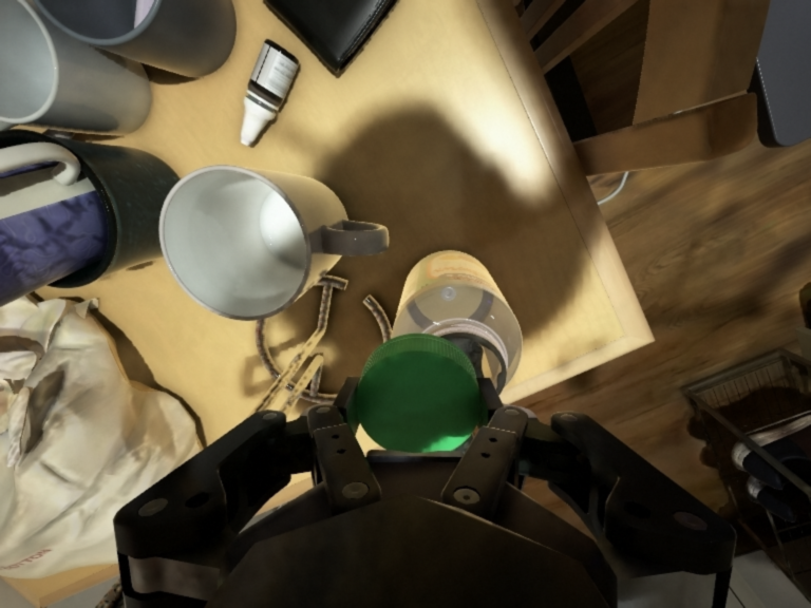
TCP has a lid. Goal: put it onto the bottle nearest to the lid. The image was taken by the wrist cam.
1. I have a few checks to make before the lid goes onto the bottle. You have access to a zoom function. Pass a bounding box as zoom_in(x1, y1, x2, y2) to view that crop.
zoom_in(320, 290, 580, 550)
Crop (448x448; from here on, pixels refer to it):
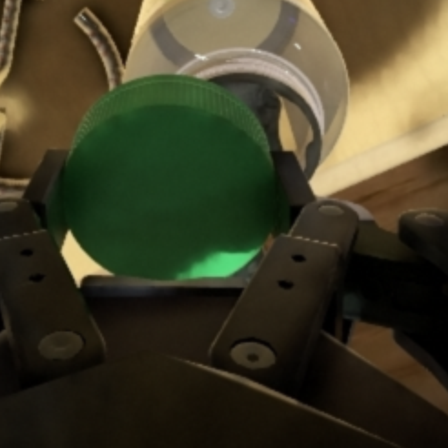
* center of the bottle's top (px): (240, 146)
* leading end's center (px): (170, 164)
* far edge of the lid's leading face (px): (174, 247)
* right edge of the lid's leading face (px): (270, 162)
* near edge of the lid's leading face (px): (165, 73)
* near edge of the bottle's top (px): (239, 71)
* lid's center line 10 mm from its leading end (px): (169, 184)
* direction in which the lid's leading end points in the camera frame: [0.06, -0.33, 0.94]
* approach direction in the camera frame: [0.07, -0.32, 0.95]
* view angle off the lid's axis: 32°
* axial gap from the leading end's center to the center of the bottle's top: 6.4 mm
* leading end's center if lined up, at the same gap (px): (241, 157)
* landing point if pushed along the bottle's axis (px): (170, 153)
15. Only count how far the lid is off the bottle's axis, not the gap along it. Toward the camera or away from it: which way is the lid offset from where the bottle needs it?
Away
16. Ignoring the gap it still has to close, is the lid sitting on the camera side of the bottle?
No
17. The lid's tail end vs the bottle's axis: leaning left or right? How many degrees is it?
1° right
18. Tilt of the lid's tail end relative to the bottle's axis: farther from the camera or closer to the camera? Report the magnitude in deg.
1° farther
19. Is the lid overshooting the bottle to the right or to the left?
left
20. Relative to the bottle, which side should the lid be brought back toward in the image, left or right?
Right
